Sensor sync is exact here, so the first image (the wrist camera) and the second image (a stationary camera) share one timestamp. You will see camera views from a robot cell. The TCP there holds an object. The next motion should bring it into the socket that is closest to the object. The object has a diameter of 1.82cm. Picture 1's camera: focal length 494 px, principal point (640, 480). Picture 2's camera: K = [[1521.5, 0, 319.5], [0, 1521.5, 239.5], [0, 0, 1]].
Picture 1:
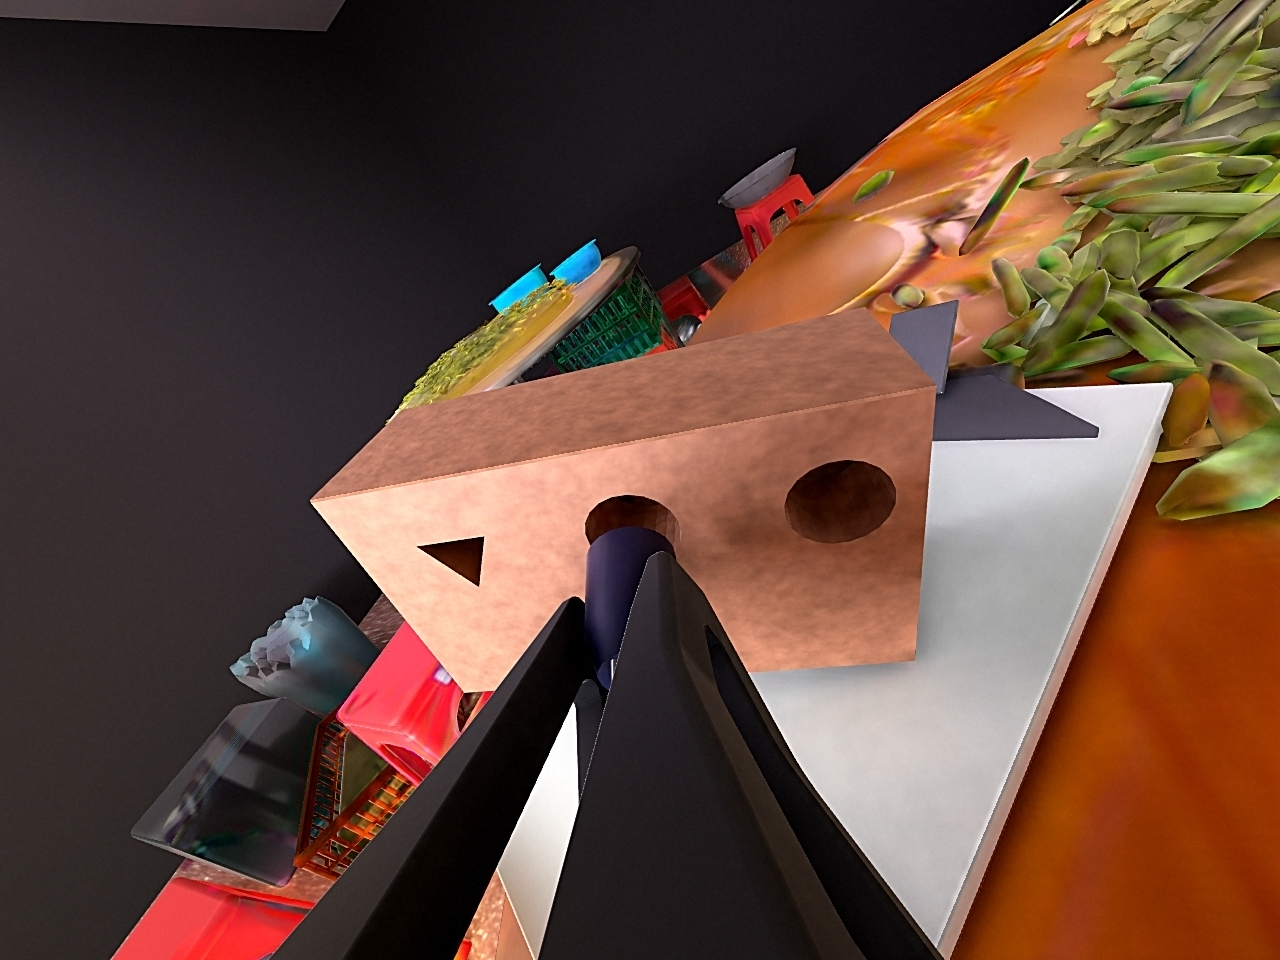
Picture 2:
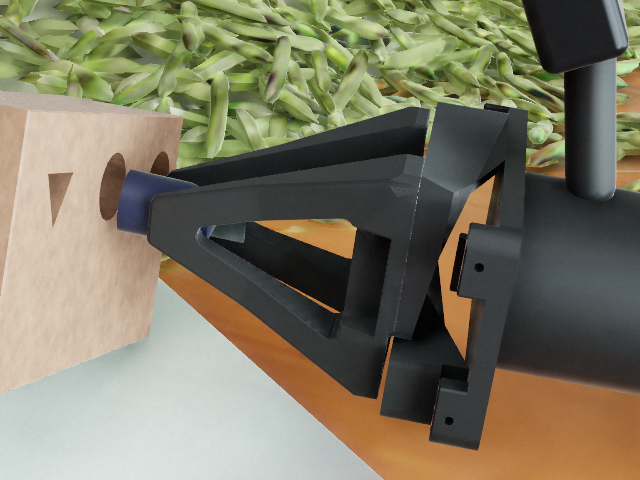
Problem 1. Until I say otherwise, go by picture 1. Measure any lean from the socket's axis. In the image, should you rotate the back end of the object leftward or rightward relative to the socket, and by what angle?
Leftward, 8°

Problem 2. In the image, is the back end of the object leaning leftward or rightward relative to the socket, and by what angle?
Rightward, 8°

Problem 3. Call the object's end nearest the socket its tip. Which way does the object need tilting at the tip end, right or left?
Right

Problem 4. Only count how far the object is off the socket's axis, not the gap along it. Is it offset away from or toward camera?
Away
